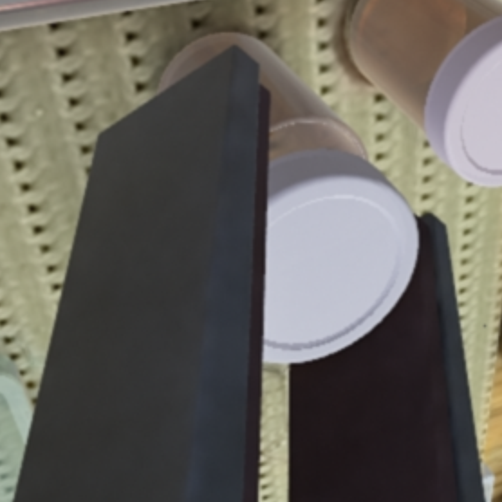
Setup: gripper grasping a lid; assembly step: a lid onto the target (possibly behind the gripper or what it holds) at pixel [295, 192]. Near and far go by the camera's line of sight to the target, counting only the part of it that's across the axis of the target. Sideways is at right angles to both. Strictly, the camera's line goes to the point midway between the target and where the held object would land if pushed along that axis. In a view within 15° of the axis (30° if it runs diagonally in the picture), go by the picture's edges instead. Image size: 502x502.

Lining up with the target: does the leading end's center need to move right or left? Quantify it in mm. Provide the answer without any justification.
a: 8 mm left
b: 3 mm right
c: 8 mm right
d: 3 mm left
b
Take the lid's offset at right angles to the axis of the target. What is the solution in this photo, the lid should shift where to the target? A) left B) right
B
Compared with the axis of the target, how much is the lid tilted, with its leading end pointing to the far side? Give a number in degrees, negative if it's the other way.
0
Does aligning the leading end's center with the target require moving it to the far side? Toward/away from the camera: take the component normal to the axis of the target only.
Yes
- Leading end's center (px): (299, 247)
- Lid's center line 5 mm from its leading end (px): (318, 273)
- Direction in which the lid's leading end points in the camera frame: [-0.41, -0.54, 0.74]
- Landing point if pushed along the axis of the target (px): (245, 171)
